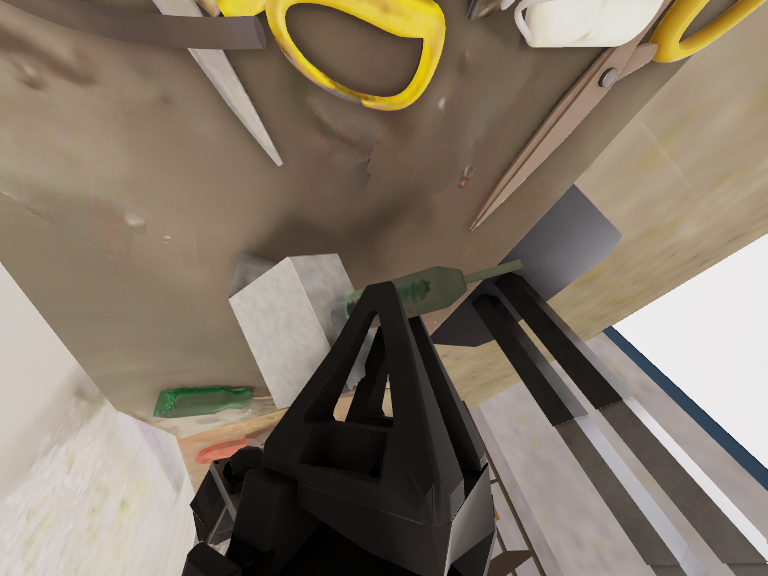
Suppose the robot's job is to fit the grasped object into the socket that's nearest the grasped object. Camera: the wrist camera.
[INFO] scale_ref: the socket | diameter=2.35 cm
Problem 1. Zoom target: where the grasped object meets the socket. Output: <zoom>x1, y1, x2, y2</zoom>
<zoom>270, 200, 490, 420</zoom>
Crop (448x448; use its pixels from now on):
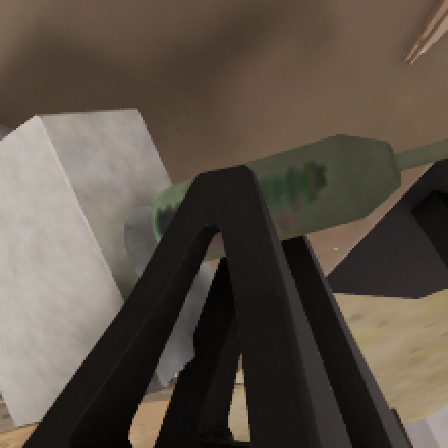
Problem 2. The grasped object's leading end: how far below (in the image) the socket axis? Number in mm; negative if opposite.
-2.9
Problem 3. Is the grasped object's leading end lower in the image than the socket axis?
no
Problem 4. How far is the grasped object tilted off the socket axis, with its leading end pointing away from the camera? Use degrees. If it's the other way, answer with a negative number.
-3
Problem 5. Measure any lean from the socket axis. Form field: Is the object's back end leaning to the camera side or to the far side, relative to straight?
The back end leans 3° to the far side.
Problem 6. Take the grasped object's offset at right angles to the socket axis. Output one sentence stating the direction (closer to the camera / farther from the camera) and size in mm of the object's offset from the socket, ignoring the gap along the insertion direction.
The object is 3.2 mm farther from the camera.
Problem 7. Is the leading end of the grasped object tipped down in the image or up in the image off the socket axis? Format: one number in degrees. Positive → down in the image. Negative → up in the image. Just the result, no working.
-7
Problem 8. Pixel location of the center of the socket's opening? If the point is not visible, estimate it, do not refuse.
[156, 247]
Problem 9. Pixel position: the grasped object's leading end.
[173, 227]
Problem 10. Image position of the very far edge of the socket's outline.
[180, 236]
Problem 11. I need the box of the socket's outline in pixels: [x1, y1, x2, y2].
[123, 206, 185, 290]
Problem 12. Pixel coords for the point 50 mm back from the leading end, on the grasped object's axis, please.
[353, 175]
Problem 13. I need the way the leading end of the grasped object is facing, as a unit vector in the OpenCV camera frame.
[-0.87, 0.28, 0.41]
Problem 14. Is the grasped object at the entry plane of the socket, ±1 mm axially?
no
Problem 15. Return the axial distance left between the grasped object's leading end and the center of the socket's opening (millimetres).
5.3 mm
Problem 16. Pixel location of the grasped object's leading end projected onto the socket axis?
[171, 240]
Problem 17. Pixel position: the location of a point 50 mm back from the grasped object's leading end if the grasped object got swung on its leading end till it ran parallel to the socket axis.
[341, 151]
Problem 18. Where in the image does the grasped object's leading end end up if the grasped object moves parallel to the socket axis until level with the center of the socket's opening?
[159, 234]
